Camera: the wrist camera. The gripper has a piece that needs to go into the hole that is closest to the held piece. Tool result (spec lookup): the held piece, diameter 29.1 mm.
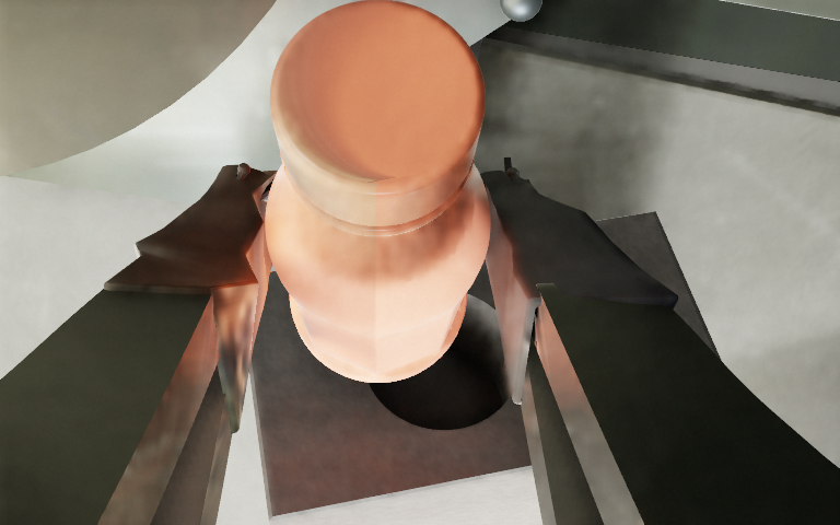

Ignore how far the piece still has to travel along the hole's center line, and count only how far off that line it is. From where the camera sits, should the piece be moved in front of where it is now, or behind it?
behind
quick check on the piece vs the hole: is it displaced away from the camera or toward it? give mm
toward the camera, 2 mm
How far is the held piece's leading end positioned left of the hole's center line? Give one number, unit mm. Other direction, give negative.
12
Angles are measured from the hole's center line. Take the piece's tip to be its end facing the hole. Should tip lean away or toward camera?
toward
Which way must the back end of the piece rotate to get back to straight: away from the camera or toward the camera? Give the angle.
Away from the camera, 17°
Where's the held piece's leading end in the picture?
[378, 298]
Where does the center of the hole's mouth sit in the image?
[441, 356]
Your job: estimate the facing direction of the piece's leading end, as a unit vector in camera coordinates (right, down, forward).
[-0.04, 0.28, 0.96]
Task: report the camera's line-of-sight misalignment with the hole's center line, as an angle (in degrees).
28°
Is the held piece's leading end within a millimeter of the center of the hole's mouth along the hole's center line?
no
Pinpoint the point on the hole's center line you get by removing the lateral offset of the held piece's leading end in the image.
[450, 293]
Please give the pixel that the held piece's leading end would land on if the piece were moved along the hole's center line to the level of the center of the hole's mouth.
[377, 360]
